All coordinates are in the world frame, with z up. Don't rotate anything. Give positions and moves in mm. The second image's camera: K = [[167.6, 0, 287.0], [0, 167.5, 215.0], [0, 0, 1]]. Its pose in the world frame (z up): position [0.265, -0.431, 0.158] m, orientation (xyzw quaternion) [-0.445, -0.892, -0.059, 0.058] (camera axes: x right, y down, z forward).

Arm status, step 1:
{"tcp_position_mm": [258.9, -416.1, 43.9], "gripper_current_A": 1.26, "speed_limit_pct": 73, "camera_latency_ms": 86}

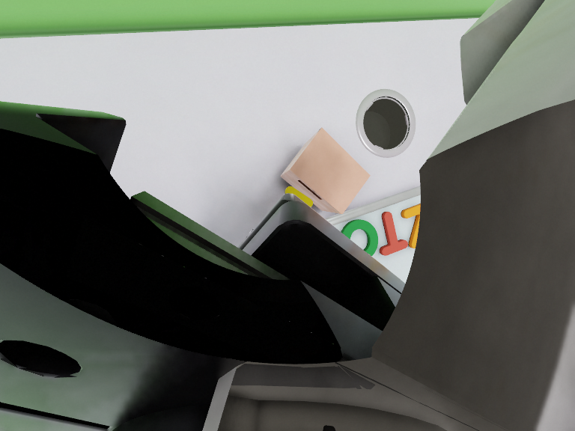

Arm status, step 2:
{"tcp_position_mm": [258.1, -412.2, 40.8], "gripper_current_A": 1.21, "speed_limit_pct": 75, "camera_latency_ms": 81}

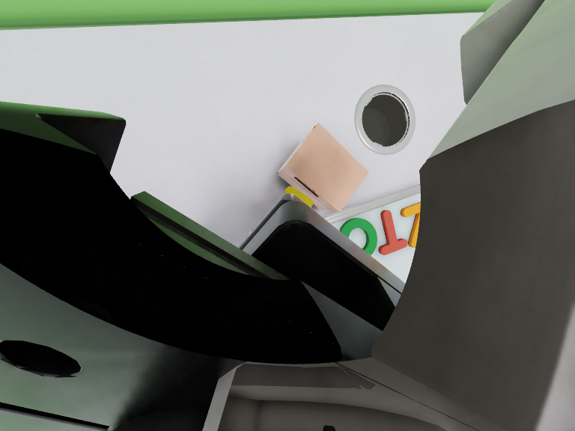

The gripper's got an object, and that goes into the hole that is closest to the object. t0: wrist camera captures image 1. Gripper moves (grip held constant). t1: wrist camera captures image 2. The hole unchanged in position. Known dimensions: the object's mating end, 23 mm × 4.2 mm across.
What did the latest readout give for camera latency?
81 ms
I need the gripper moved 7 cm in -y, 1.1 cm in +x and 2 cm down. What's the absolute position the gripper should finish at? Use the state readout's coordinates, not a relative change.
[269.1, -482.2, 20.8]
